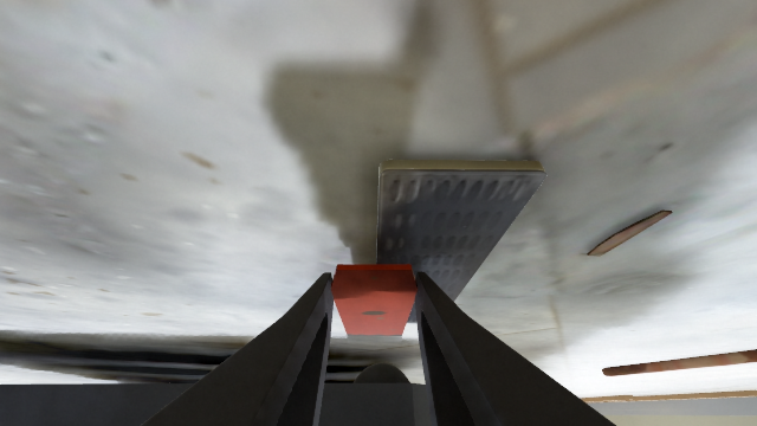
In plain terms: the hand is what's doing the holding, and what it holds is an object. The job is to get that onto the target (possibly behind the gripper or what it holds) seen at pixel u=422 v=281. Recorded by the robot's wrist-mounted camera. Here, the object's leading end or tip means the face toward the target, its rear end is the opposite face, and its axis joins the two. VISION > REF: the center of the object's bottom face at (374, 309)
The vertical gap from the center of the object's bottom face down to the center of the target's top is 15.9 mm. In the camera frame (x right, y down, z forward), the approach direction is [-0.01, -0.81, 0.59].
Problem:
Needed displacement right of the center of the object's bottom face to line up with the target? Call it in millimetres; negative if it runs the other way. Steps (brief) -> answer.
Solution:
Leading end at (374, 309), target at (422, 281)
Gap along the axis ≈ 15.9 mm
Pushed straight on, it lands at (374, 278)
Its miss has a component of 48.1 px left
Scale that way ≈ 1.91 px/mm
Offset = 48.1 / 1.91 = 25.2 mm
Answer: 25.2
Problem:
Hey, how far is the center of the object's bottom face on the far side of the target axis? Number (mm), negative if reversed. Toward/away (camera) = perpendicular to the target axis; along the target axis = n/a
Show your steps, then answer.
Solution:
Leading end at (374, 309), target at (422, 281)
Gap along the axis ≈ 15.9 mm
Pushed straight on, it lands at (374, 278)
Its miss has a component of 5.1 px towards the camera
Scale that way ≈ 0.74 px/mm
Offset = 5.1 / 0.74 = 6.9 mm
Answer: -6.9
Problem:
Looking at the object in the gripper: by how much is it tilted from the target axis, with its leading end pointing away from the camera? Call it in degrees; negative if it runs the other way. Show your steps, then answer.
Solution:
Leading end at (374, 309)
10 mm back along its center line: (374, 331)
If it were straight, that would be at (374, 331)
The difference has a component of 0.0 px away from the camera
At about 0.55 px/mm, that's 0.0 / 0.55 = 0.0 mm
Its rear end leans asin(0.0 / 10) = 0° that way
Answer: 0
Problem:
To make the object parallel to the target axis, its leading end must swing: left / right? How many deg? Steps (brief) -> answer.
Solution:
Leading end at (374, 309)
10 mm back along its center line: (374, 331)
If it were straight, that would be at (374, 331)
The difference has a component of 0.2 px left
At about 2.15 px/mm, that's 0.2 / 2.15 = 0.1 mm
Its rear end leans asin(0.1 / 10) = 1° that way, so its leading end points right
Answer: Left, 1°
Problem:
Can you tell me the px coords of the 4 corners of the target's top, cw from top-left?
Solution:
(378, 170), (552, 171), (439, 322), (373, 323)
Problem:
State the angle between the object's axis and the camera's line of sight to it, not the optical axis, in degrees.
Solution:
74°
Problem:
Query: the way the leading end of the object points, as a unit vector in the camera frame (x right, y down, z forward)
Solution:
[0.00, -0.82, 0.58]
